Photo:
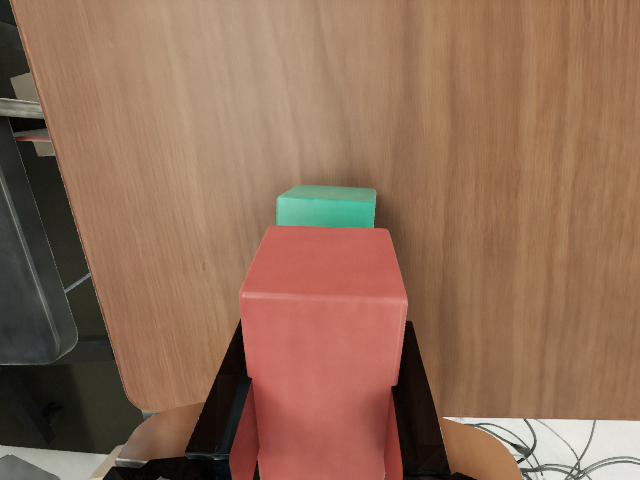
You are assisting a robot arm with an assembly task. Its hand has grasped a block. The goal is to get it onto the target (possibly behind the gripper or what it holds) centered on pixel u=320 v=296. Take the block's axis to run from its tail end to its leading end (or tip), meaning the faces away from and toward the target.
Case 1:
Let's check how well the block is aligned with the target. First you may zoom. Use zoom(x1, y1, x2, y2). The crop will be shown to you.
zoom(110, 90, 500, 480)
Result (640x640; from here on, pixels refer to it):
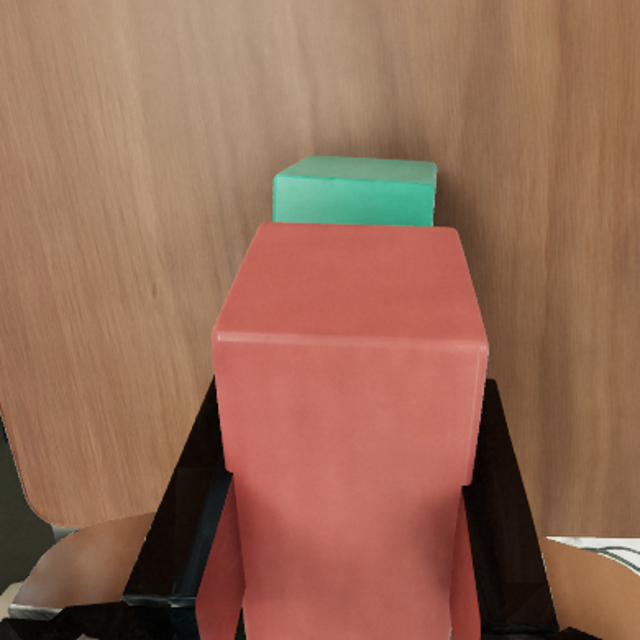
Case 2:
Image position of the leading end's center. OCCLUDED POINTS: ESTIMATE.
[355, 384]
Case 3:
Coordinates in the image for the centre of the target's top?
[345, 339]
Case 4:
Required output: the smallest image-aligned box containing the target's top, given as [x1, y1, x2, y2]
[268, 172, 437, 488]
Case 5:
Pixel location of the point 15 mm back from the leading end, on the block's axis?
[350, 451]
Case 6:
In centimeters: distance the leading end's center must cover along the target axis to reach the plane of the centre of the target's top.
0.97 cm
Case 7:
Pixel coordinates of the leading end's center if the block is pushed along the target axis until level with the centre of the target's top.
[363, 358]
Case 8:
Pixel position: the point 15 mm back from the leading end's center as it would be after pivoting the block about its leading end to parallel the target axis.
[339, 434]
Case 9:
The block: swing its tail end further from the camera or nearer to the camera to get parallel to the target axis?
Nearer
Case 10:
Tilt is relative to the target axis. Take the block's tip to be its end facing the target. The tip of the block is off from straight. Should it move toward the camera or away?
away
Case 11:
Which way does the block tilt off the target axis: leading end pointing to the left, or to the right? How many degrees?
Left, 9°
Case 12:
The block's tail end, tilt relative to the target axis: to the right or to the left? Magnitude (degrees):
Right, 9°
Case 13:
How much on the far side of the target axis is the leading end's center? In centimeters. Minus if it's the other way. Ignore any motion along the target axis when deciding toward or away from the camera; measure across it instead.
0.25
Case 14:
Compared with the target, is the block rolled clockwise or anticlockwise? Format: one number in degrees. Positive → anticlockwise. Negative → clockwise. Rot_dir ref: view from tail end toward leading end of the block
1
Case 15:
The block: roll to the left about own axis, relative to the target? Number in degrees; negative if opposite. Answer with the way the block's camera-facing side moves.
1
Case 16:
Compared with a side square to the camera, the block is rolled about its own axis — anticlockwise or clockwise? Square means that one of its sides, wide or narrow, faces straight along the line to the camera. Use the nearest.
Anticlockwise
